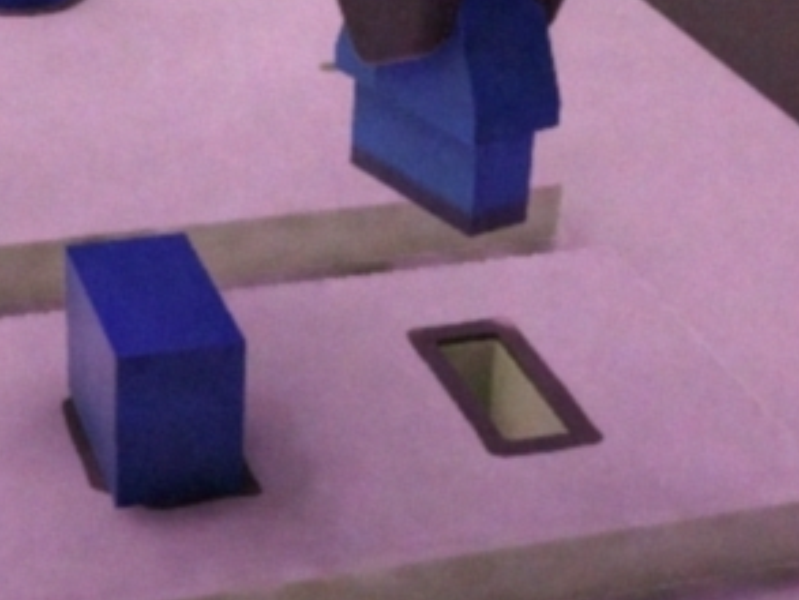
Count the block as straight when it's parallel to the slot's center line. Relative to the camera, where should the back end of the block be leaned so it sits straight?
Toward the camera
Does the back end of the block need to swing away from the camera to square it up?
No
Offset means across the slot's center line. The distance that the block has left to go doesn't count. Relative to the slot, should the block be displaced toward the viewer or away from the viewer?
Away from the viewer
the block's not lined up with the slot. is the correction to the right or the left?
to the right
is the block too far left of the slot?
yes
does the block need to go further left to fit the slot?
no
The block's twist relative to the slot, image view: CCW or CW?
CCW
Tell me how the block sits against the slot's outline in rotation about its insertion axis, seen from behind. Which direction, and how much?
Counterclockwise, 15.6 degrees
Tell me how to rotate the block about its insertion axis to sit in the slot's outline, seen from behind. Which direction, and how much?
Clockwise, 15.6 degrees
